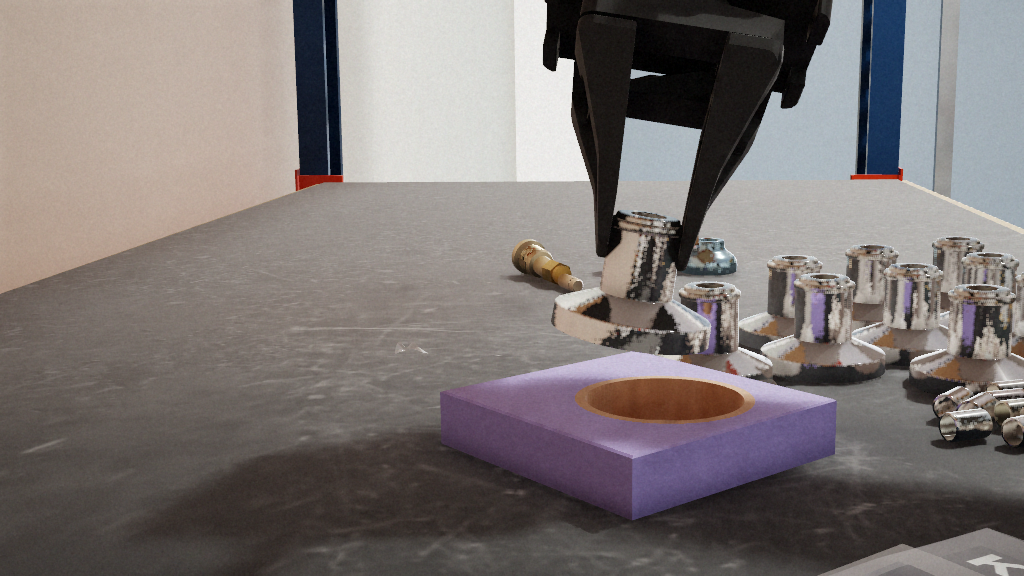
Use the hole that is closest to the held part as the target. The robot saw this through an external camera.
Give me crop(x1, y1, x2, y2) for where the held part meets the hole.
crop(440, 150, 820, 530)
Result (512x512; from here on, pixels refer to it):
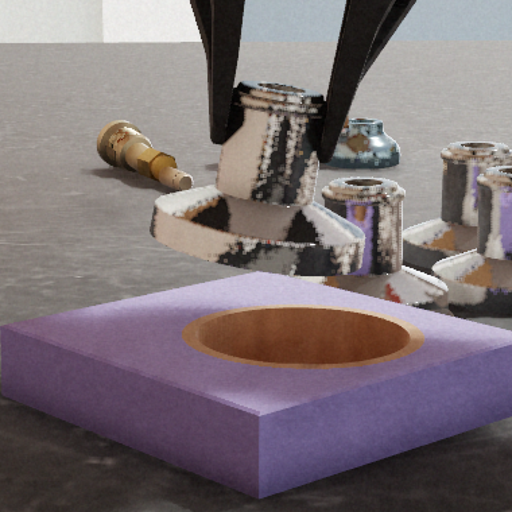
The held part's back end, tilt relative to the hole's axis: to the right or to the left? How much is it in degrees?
9° right
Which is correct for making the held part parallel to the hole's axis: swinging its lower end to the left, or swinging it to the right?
right
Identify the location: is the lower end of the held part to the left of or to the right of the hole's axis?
left
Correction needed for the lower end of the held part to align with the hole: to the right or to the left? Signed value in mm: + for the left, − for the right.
-12.7
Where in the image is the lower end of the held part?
[254, 246]
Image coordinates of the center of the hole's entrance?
[302, 334]
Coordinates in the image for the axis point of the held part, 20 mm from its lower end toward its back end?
[267, 173]
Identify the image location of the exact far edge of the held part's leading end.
[256, 225]
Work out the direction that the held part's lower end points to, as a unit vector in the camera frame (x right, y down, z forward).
[-0.15, 0.97, 0.19]
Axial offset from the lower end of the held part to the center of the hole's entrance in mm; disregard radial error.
24.9 mm
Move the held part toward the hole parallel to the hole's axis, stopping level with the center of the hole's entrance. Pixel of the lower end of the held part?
[254, 337]
